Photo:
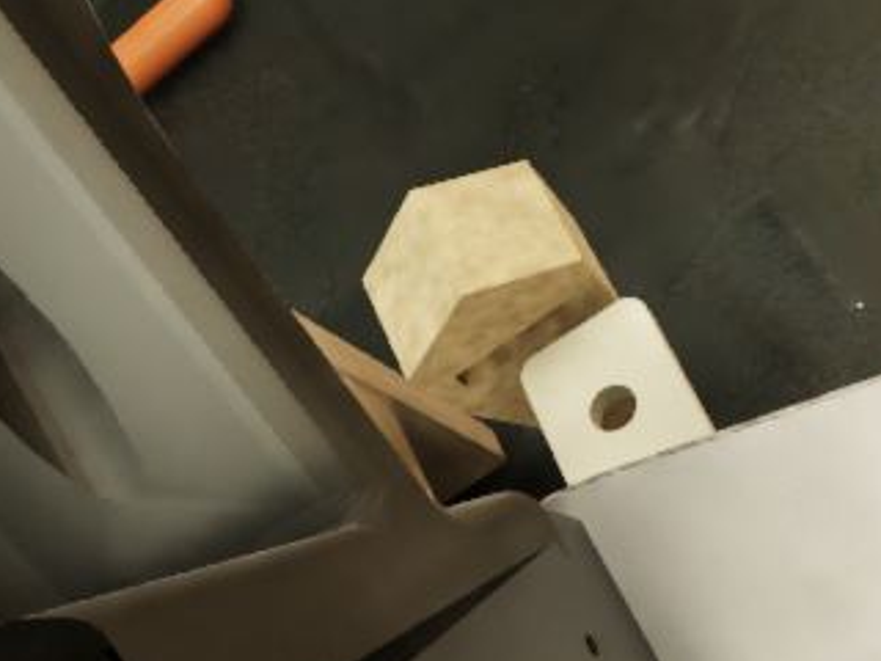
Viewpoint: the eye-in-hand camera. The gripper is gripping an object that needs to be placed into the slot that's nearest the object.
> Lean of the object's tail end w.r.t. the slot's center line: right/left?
left
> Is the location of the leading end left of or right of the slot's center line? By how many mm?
right, 12.2 mm
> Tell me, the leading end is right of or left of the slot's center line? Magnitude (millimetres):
right, 12.2 mm
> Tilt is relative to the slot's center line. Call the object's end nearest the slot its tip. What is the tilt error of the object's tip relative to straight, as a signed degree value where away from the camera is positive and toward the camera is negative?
+5°
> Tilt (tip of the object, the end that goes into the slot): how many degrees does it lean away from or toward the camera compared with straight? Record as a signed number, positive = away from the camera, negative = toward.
5°
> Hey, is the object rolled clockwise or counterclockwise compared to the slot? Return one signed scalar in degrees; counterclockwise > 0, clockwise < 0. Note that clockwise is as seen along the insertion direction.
-1
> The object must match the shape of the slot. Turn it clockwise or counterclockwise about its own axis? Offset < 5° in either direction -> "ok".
ok
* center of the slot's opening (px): (519, 343)
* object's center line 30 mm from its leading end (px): (635, 446)
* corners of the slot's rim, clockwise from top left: (453, 378), (573, 295), (586, 309), (469, 388)
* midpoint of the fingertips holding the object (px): (727, 630)
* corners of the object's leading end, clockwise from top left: (518, 360), (629, 290), (640, 305), (531, 373)
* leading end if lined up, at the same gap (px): (528, 360)
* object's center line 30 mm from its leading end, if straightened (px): (641, 448)
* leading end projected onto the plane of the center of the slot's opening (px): (570, 315)
